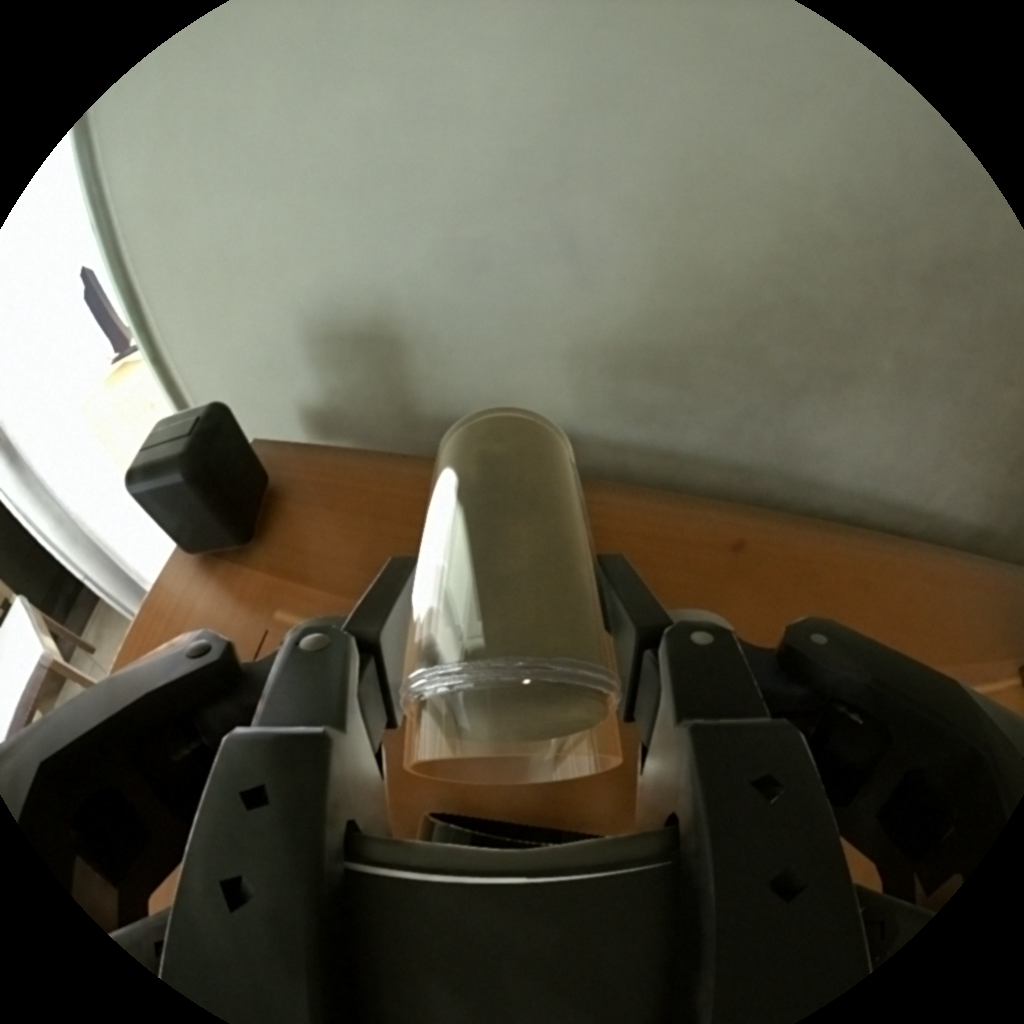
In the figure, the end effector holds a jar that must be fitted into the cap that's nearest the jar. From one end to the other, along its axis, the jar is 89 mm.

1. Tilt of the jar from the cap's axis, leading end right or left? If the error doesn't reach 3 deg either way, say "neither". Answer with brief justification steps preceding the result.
Leading end at (513,773)
50 mm back along its center line: (507,560)
If it were straight, that would be at (549,551)
The difference has a component of 41.4 px left
At about 4.18 px/mm, that's 41.4 / 4.18 = 9.9 mm
Its tail end leans asin(9.9 / 50) = 11° that way, so its leading end points right
Answer: right
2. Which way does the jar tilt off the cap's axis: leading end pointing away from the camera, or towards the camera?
towards
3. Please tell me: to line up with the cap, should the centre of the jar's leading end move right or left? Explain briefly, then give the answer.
Leading end at (513,773), cap at (522,831)
Gap along the axis ≈ 12.7 mm
Pushed straight in, it lands at (500,837)
Its miss has a component of 20.1 px left
Scale that way ≈ 5.05 px/mm
Offset = 20.1 / 5.05 = 4.0 mm
Answer: right
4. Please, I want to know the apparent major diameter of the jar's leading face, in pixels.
220 px
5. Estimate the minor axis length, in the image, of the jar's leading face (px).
30 px
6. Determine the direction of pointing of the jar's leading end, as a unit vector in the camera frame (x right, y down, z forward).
[0.03, 0.71, -0.71]
